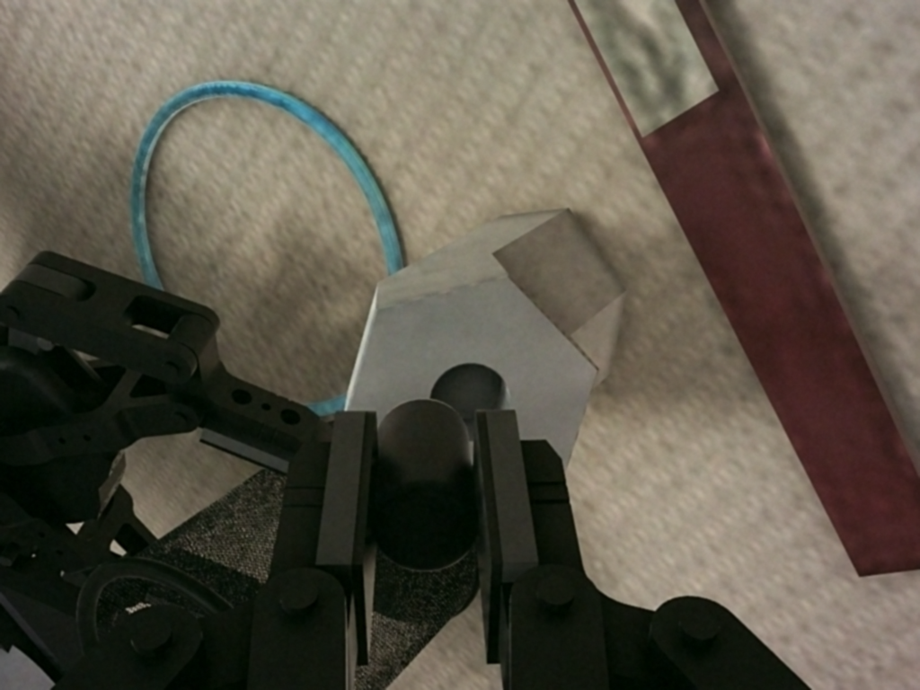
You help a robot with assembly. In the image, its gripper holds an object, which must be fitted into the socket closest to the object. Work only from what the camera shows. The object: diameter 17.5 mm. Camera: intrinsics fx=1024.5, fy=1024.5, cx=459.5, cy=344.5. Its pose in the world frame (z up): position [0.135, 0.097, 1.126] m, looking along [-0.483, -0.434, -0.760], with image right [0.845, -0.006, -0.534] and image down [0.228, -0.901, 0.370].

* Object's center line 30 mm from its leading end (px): (426, 526)
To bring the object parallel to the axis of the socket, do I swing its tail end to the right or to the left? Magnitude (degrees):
Right, 0.5°
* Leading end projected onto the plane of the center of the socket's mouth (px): (417, 390)
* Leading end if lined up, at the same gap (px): (483, 450)
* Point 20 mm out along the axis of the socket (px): (477, 427)
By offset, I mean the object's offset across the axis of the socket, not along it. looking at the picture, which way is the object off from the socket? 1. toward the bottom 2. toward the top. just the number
2
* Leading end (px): (422, 436)
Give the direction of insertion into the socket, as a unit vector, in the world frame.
[-0.57, -0.24, -0.78]
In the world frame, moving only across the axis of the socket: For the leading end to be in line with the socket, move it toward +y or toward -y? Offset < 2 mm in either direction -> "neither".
-y
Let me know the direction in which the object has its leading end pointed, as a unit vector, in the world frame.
[-0.58, -0.02, -0.81]
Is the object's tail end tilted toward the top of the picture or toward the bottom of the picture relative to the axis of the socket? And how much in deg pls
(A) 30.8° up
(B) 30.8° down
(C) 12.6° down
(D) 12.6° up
C
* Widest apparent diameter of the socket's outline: 81 px
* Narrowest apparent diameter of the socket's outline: 78 px
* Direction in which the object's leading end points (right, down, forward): [-0.05, -0.41, 0.91]
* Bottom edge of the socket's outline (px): (469, 441)
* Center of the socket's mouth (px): (470, 402)
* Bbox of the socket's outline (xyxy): [429, 363, 510, 441]
